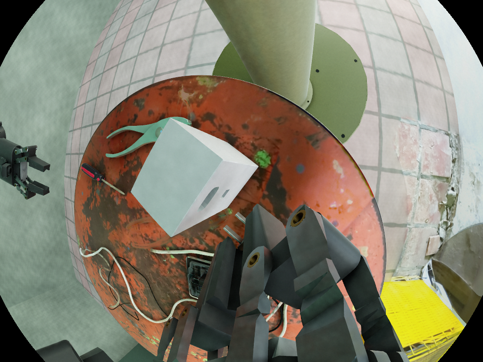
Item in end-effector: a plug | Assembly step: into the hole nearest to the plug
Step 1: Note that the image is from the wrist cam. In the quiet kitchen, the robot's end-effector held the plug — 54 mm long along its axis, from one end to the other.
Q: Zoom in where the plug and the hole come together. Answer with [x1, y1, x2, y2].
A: [180, 160, 280, 260]
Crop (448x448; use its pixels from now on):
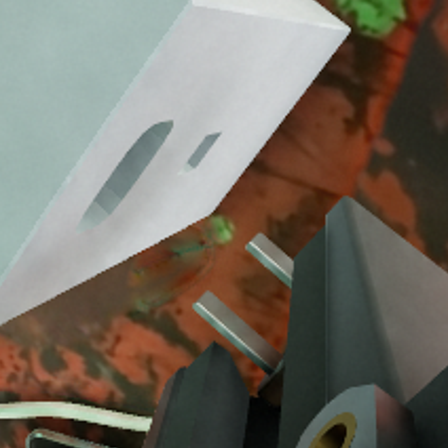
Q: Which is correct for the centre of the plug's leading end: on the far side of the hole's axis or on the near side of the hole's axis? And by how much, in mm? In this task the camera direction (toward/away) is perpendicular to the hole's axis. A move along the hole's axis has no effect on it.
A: 0 mm
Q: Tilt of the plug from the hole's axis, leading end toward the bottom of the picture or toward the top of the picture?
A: up
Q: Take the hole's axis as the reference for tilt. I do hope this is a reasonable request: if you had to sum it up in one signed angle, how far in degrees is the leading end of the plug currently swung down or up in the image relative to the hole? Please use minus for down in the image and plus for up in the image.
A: +2°
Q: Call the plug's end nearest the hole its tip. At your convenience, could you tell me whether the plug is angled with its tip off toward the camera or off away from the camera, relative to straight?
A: Toward
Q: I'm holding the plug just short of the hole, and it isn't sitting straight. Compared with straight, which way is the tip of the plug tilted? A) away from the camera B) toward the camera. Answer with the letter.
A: B
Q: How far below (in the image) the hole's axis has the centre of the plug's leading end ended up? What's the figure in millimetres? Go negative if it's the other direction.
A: 1
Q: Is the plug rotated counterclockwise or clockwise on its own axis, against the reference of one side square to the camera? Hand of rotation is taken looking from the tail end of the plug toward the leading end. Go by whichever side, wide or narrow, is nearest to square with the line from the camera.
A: counterclockwise
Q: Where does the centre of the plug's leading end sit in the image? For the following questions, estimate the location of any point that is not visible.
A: (225, 269)
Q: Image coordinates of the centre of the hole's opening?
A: (124, 177)
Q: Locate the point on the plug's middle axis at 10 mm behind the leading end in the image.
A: (274, 312)
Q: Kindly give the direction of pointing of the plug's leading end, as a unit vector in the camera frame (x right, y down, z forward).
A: [-0.75, -0.65, 0.12]
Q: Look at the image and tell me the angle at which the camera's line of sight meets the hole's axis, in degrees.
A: 75 deg
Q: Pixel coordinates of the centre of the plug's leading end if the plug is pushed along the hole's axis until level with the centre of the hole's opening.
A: (122, 180)
